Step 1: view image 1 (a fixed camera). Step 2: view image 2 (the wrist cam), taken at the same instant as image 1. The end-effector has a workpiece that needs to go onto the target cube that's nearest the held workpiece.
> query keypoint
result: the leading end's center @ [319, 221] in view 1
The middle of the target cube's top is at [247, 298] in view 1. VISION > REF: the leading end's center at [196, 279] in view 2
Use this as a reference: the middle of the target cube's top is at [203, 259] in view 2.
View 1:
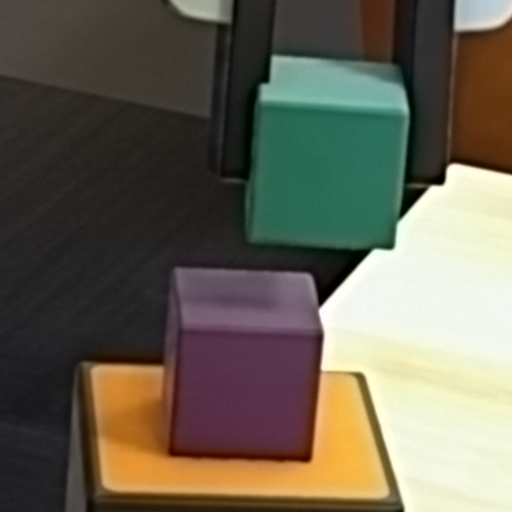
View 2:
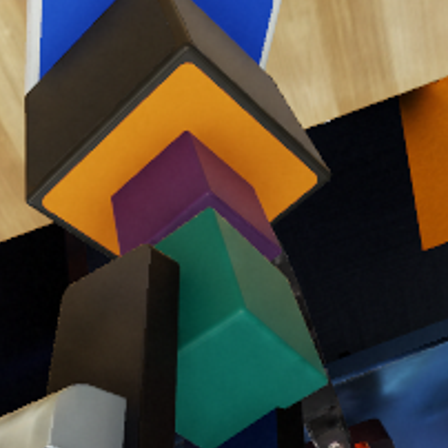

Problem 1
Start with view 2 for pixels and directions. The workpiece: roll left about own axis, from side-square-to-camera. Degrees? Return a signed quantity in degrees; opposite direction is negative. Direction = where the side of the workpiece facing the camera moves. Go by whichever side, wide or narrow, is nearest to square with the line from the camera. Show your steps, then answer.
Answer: Across its leading end, its midline runs from [144, 314] to [250, 241]
Square to the camera, that would run from [130, 296] to [262, 262]
So it's rolled about 27° left
So: +27

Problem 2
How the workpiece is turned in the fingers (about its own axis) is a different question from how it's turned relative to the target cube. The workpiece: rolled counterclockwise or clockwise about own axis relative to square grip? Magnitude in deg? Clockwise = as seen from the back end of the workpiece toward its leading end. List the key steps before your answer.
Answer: Across its leading end, its midline runs from [144, 314] to [250, 241]
Square in the fingers, that would run from [148, 317] to [246, 238]
So it's rolled about 5° clockwise
So: 5° clockwise

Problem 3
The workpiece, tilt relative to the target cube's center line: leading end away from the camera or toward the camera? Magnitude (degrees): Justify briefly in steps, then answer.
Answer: If it were straight, the workpiece would be seen about 44° from end-on
It's seen about 45° from end-on
Its back end leans 45 - 44 = 1° away from the camera, so its leading end points toward the camera
So: 1° toward

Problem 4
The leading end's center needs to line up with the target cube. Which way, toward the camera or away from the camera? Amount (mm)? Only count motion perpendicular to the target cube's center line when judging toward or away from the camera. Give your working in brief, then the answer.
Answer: View 2: leading end at [196, 279], target cube at [203, 259]
View 1: leading end at [319, 221], target cube at [247, 298]
Let g be the gap along the axis, d the offset away from view 2's camera, and s the offset to the right in view 2
s ≈ -2.5 mm
In view 2 it looks 3.0 mm out along the axis: 0.68 g + 0.73 d + 0.01 s = 3.0
In view 1 it looks 11.1 mm across the axis (right is positive): -0.92 d - 0.39 s = 11.1
Solving: g = 16.3 mm, d = -11.0 mm
So: 11.0 mm away

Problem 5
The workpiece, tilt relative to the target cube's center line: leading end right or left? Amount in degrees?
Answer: 1° right

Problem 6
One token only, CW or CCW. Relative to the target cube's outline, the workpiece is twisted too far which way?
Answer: CW

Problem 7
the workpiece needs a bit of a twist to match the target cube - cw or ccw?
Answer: ccw
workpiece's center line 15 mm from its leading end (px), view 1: [326, 138]
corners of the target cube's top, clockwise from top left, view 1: [170, 265], [312, 272], [327, 332], [178, 325]
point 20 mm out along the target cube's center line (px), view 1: [256, 191]
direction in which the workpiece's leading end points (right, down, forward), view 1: [-0.08, 0.94, 0.32]
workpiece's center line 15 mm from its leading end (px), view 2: [212, 340]
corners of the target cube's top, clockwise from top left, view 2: [119, 266], [209, 190], [285, 253], [198, 319]
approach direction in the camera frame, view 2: [-0.14, -0.58, 0.80]
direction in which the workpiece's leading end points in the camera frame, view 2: [-0.13, -0.60, 0.79]
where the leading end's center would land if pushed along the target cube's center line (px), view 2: [180, 225]
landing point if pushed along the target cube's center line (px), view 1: [310, 308]

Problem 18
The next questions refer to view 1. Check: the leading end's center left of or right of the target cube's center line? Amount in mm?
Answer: 11.1 mm right

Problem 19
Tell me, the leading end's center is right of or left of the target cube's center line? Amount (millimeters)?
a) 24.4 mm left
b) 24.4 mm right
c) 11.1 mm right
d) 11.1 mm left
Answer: c
